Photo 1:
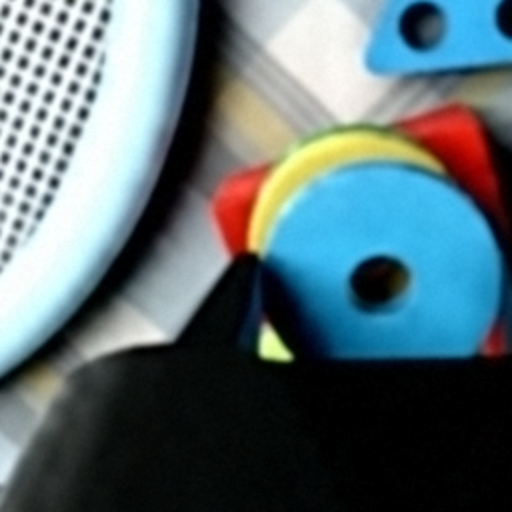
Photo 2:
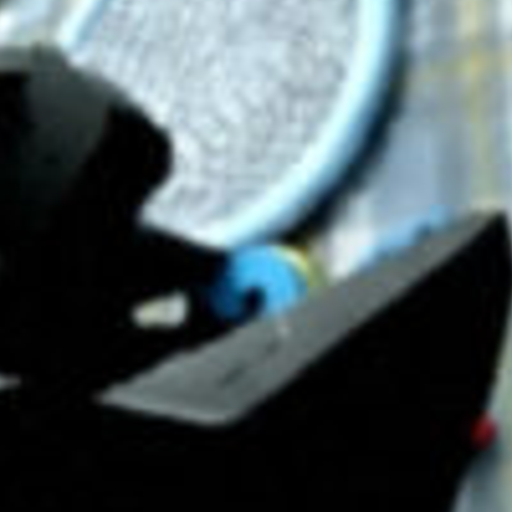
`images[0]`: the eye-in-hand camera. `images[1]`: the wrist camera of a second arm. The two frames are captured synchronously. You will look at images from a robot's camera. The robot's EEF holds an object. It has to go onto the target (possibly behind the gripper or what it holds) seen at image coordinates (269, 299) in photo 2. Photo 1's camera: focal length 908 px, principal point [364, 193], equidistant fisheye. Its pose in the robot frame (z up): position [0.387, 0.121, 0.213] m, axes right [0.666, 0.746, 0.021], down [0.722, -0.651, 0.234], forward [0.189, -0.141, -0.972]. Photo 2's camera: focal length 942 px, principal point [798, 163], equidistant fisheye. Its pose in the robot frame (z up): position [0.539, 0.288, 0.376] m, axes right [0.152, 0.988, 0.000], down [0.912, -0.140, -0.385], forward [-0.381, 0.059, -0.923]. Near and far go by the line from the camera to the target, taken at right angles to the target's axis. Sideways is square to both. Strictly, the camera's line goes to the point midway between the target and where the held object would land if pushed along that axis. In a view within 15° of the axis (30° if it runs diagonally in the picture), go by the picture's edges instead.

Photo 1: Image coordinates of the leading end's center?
[380, 272]

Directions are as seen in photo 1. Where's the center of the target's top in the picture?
[363, 250]

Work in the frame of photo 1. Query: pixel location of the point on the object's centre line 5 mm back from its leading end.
[381, 281]

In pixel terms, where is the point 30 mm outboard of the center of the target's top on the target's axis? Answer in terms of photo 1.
[367, 305]

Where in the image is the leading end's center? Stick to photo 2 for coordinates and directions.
[263, 304]

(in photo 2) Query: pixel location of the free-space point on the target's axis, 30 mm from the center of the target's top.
[231, 278]

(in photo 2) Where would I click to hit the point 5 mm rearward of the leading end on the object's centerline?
[257, 301]

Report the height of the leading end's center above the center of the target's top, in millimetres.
5.5 mm

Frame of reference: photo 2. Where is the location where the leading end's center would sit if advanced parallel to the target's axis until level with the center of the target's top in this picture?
[270, 308]

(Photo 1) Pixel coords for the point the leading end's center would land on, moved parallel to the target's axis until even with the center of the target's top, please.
[379, 263]

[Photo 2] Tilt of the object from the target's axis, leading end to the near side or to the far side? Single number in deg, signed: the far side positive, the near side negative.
-0.9

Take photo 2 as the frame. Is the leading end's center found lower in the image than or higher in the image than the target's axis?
lower

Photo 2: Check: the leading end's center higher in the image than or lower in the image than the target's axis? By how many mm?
lower, 3.2 mm

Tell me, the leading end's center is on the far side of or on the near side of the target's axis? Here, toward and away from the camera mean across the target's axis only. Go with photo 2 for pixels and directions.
near side

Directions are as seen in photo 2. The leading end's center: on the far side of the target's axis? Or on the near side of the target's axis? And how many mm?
near side, 2.4 mm

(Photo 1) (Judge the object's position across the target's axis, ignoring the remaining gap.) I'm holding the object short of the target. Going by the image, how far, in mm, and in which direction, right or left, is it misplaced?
2.8 mm, right

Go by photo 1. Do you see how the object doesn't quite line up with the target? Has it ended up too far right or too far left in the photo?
It's ended up too far right.

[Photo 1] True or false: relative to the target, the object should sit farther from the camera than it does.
False

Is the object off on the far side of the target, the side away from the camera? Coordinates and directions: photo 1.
Yes
